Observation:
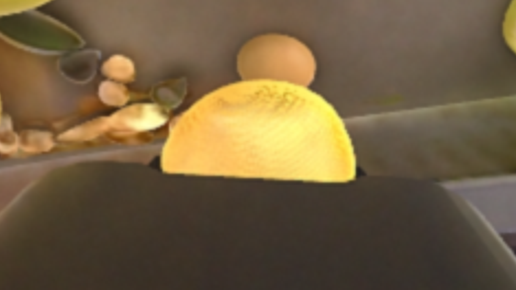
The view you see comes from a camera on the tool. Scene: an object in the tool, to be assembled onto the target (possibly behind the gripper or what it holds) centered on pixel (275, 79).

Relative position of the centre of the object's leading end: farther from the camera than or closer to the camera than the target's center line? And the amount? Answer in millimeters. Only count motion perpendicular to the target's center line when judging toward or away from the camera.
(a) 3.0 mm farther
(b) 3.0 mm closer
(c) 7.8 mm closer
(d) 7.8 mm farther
c
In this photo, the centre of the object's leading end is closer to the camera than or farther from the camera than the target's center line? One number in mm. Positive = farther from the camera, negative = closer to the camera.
-7.8
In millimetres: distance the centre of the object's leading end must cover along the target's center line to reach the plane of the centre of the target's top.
70.4 mm
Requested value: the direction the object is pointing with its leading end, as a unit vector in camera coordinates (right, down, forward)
[0.04, -0.30, 0.95]
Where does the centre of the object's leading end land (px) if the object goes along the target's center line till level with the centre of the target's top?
(269, 61)
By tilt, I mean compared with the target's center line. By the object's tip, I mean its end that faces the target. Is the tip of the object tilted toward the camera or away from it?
away
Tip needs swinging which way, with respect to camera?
Toward the camera.
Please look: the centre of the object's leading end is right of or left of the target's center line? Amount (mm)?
left, 2.9 mm
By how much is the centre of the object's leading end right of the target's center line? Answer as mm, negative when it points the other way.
-2.9
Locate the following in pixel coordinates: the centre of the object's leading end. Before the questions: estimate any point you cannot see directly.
(261, 177)
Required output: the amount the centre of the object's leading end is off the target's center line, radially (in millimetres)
8.3 mm
